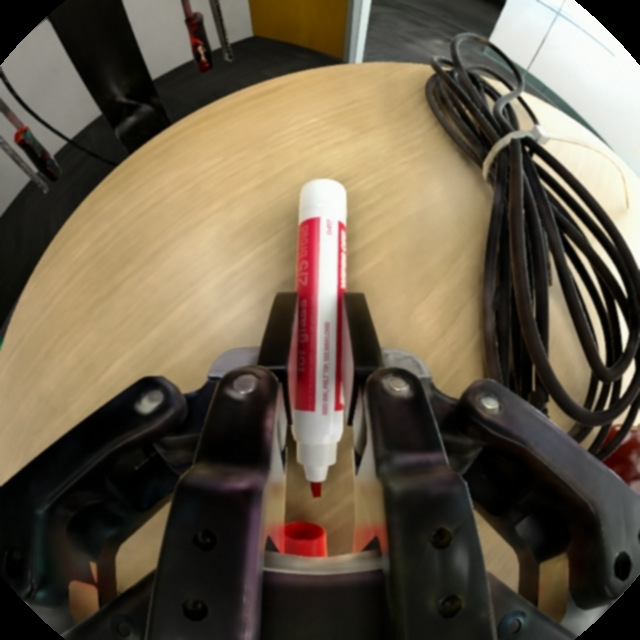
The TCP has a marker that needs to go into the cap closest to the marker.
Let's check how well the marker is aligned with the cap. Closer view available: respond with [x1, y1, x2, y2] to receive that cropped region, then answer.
[200, 420, 360, 580]
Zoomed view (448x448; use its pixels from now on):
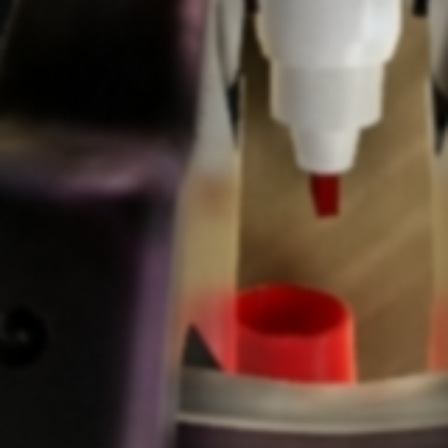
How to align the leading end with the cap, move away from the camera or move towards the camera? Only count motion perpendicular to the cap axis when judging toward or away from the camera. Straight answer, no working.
Towards
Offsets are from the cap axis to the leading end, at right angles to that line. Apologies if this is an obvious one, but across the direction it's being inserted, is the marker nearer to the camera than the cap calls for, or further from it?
further
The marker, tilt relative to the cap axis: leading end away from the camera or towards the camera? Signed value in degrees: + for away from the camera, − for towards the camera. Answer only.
3
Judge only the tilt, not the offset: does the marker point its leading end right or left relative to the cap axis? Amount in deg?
0 degrees
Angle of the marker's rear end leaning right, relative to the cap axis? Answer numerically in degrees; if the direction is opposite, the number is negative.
0
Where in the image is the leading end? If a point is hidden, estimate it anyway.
[325, 213]
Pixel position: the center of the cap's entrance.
[287, 311]
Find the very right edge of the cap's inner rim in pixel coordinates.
[345, 312]
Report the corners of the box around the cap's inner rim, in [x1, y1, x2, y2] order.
[231, 287, 344, 337]
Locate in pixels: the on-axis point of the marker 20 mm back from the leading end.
[329, 60]
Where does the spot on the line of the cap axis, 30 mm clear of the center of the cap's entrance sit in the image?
[291, 90]
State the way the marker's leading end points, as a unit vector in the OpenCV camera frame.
[-0.02, 0.98, -0.20]
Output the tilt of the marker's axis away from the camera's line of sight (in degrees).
66 degrees
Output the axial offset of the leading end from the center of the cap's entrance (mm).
13.6 mm
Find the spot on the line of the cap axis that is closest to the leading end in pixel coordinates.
[289, 217]
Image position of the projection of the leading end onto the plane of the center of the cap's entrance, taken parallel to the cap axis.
[322, 306]
